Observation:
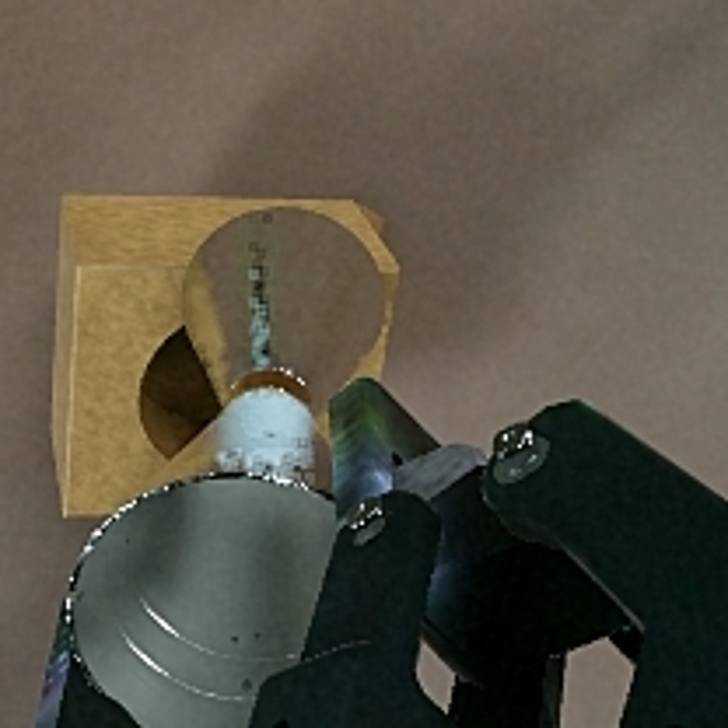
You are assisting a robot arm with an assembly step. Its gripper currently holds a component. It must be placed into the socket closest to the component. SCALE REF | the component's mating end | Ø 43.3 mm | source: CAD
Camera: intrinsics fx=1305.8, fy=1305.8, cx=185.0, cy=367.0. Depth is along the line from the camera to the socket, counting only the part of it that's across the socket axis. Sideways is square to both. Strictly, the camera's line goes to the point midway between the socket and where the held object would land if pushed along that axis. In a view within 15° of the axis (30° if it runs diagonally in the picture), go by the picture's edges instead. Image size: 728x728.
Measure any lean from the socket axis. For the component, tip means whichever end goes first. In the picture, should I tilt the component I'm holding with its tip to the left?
Yes
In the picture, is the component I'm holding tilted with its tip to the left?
No
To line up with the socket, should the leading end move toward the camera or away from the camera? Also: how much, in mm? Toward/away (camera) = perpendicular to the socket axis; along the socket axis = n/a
21.1 mm away
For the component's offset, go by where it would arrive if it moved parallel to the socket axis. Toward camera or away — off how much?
21.1 mm toward the camera.
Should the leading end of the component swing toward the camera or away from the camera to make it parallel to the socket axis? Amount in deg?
11 degrees toward
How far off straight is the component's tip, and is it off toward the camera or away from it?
11°, away from the camera
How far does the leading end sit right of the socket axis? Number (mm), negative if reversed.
+17.1
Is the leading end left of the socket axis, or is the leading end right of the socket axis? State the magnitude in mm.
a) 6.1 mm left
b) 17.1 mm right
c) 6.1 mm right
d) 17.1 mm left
b
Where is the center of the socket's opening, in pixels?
(236, 395)
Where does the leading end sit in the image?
(282, 304)
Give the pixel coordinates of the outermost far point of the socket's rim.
(270, 468)
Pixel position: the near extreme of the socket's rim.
(200, 316)
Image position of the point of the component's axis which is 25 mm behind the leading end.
(276, 352)
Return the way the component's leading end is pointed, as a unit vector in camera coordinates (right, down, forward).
[0.11, -0.42, 0.90]
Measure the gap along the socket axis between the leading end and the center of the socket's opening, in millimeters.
7.1
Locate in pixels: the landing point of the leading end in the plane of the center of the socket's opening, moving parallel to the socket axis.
(275, 289)
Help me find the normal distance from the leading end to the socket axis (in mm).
27.2
